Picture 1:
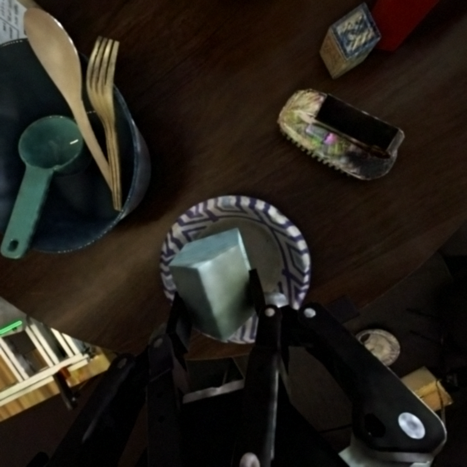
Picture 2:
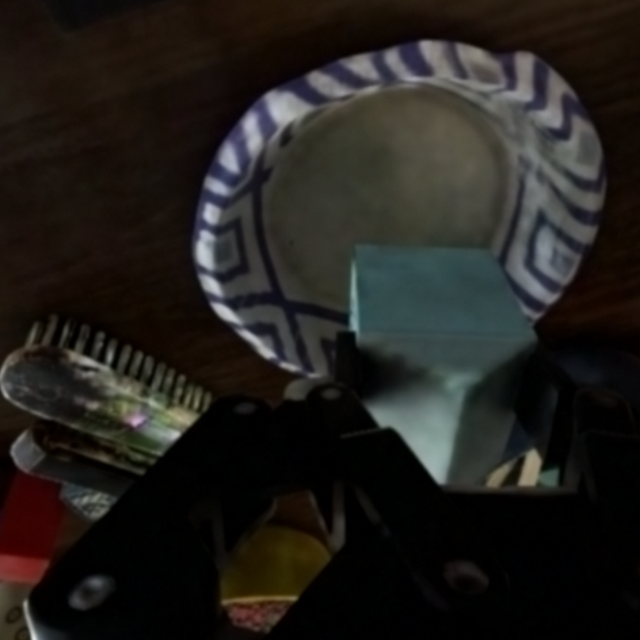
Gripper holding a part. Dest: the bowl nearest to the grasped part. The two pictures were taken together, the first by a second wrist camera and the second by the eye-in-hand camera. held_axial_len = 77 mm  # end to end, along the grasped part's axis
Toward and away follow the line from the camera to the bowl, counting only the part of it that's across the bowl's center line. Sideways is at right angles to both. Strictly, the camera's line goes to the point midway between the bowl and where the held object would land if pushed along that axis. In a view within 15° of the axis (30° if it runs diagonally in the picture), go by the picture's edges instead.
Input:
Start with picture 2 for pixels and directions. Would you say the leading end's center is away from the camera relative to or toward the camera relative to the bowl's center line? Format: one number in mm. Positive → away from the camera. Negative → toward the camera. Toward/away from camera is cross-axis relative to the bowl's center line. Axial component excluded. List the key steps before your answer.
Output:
Picture 2: leading end at (415, 304), bowl at (404, 257)
Picture 1: leading end at (220, 260), bowl at (231, 274)
Let g be the gap along the axis, d the offset away from picture 2's camera, and s the offset to the right in picture 2
s ≈ -1.3 mm
In picture 2 it looks 18.4 mm out along the axis: 0.61 g + 0.79 d = 18.4
In picture 1 it looks -8.4 mm out along the axis: 0.36 g - 0.52 d + 0.78 s = -8.4
Solving: g = 6.2 mm, d = 18.5 mm
Answer: 18.5
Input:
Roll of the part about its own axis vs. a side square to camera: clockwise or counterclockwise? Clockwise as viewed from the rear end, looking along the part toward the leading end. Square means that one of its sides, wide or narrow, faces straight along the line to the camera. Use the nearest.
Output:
Clockwise
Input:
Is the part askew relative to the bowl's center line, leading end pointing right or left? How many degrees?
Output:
Right, 3°
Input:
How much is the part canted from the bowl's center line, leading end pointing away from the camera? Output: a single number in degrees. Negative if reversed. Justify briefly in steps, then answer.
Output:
Leading end at (415, 304)
50 mm back along its center line: (434, 394)
If it were straight, that would be at (445, 406)
The difference has a component of 13.4 px toward the camera
At about 1.94 px/mm, that's 13.4 / 1.94 = 6.9 mm
Its rear end leans asin(6.9 / 50) = 8° that way, so its leading end points away from the camera
Answer: 8
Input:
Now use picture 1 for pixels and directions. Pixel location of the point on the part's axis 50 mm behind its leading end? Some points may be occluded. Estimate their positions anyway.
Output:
(215, 285)
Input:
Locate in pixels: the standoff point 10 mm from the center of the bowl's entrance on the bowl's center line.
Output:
(230, 278)
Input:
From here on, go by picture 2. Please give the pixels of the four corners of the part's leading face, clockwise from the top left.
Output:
(352, 243), (491, 246), (469, 356), (348, 355)
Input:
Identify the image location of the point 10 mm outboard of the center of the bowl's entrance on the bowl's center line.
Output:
(409, 273)
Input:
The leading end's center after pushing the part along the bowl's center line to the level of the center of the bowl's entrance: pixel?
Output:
(412, 294)
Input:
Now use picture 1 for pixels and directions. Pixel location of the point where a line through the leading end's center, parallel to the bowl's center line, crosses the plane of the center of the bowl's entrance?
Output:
(221, 258)
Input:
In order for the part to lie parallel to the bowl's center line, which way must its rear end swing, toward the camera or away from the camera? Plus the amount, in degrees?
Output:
Toward, 1°
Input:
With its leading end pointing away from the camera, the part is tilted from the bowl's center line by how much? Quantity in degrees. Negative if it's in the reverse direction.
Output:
-1
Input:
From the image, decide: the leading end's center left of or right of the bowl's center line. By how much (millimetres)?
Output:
Left, 15.8 mm
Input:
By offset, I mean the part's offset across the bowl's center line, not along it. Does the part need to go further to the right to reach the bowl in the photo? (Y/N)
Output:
Y
